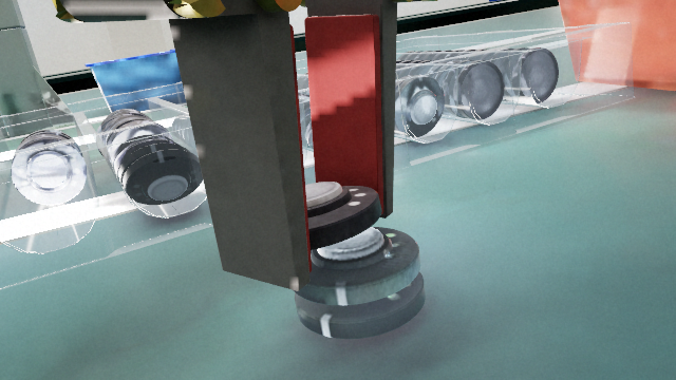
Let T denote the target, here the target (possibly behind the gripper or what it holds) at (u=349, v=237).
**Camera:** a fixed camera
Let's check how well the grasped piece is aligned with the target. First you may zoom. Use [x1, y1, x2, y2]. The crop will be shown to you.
[220, 110, 420, 310]
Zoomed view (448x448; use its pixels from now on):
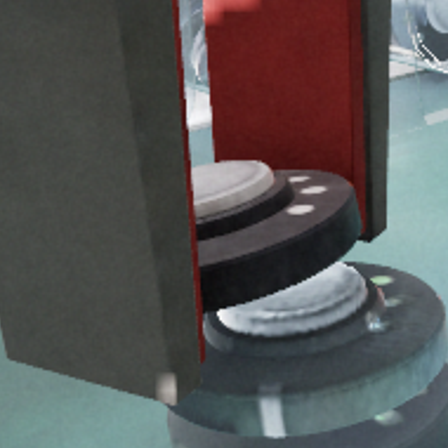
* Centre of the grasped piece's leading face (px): (216, 258)
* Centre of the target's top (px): (289, 286)
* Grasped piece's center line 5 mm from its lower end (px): (206, 219)
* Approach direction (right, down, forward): [0.15, 0.94, 0.31]
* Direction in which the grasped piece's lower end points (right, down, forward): [0.22, 0.94, 0.25]
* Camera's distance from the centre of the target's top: 14.0 cm
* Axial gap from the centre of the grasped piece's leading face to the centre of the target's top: 4.2 mm
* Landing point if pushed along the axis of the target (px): (221, 289)
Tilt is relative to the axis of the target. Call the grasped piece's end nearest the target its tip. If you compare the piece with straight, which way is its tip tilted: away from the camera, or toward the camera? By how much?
Toward the camera, 4 degrees
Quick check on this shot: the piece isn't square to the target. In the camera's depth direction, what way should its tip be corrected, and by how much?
Away from the camera, 4°
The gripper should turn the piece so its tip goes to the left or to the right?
So the tip goes to the left.
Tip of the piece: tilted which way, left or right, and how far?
4° to the right
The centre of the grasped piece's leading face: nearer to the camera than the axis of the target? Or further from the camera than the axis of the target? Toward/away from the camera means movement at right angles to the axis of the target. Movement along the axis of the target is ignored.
Further
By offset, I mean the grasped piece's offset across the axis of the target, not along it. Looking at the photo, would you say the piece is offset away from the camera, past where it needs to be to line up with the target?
Yes
